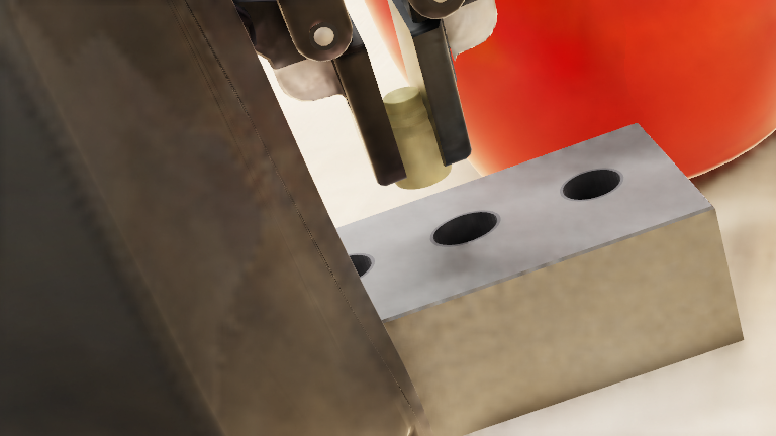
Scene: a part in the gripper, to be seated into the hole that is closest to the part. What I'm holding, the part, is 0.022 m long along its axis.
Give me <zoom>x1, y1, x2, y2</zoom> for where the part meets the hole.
<zoom>320, 50, 540, 270</zoom>
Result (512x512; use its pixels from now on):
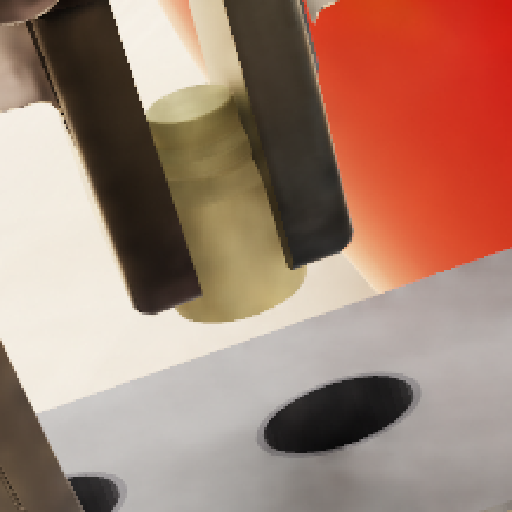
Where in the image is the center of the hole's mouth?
(338, 414)
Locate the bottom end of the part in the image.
(241, 292)
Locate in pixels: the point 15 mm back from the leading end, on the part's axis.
(204, 164)
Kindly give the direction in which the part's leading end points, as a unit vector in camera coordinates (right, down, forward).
[0.25, 0.80, 0.54]
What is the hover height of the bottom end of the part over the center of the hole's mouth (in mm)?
12.5 mm
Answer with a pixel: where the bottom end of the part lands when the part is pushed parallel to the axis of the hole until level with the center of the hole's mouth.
(278, 398)
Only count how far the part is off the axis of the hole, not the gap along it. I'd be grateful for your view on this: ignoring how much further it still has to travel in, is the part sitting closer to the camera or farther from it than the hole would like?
farther
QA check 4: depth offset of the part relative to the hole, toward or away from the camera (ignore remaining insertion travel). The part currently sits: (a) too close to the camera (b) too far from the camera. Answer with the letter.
b
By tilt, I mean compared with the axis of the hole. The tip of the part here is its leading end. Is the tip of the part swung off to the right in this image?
No.
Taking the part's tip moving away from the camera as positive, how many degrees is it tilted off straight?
6.8°
